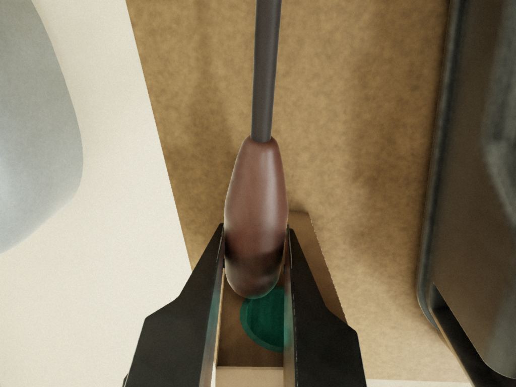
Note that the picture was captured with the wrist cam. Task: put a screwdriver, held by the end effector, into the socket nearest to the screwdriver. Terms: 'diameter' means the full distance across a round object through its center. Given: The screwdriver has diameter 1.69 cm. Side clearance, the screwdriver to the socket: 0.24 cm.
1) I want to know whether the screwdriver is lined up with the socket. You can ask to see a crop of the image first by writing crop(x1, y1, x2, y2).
crop(110, 67, 430, 387)
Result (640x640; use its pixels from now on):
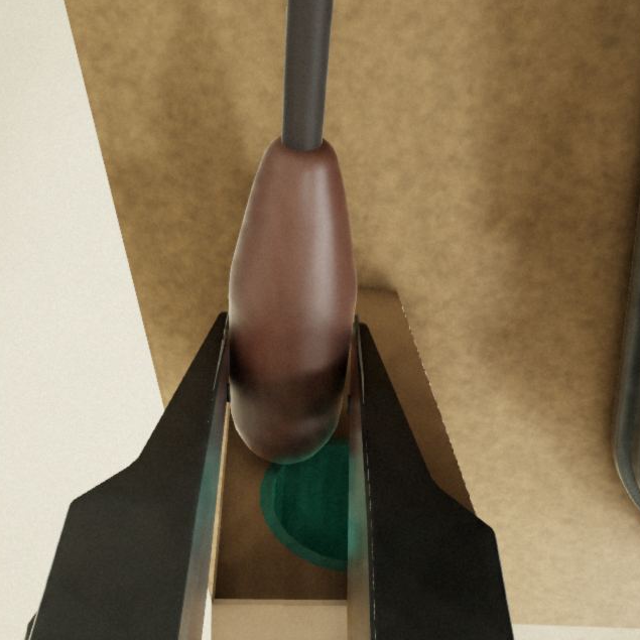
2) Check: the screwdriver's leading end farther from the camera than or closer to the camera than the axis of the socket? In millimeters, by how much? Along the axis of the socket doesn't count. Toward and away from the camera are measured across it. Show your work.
Leading end at (284, 435), socket at (344, 496)
Gap along the axis ≈ 2.2 mm
Pushed straight in, it lands at (283, 445)
Its miss has a component of 43.5 px farther from the camera
Scale that way ≈ 4.77 px/mm
Offset = 43.5 / 4.77 = 9.1 mm
So: 9.1 mm farther
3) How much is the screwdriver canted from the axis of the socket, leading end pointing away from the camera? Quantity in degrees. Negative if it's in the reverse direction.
10
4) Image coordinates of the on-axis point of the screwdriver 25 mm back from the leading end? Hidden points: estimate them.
(291, 319)
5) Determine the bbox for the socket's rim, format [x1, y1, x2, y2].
[271, 444, 419, 560]
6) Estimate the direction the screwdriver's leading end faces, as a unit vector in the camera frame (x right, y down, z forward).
[-0.05, 0.80, 0.59]
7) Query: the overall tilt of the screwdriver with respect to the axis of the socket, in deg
10
